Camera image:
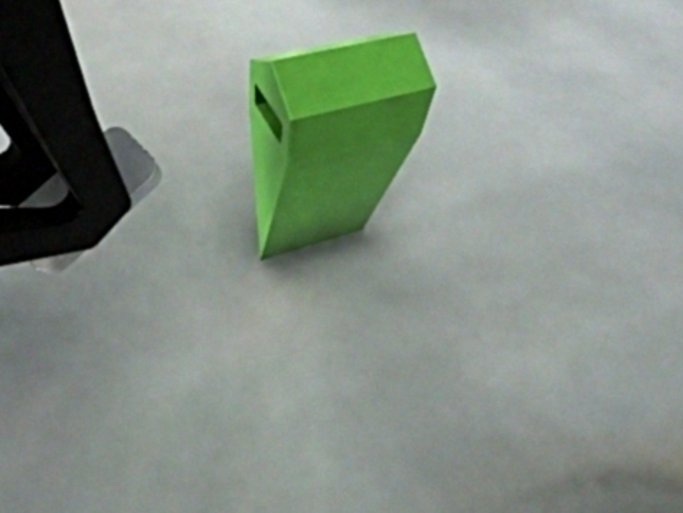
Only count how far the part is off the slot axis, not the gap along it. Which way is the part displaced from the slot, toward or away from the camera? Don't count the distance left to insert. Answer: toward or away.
toward

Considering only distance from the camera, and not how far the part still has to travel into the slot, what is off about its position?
It is too close to the camera

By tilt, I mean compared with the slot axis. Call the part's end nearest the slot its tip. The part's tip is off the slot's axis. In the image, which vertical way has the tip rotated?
Up

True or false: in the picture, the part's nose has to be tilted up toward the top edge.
False

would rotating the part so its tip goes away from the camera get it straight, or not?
yes

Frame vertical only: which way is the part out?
Toward the bottom

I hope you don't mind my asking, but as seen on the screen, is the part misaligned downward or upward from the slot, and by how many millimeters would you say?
Downward, 1.4 mm

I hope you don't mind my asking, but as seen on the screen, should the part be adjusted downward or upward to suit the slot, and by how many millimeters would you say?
Upward, 1.4 mm
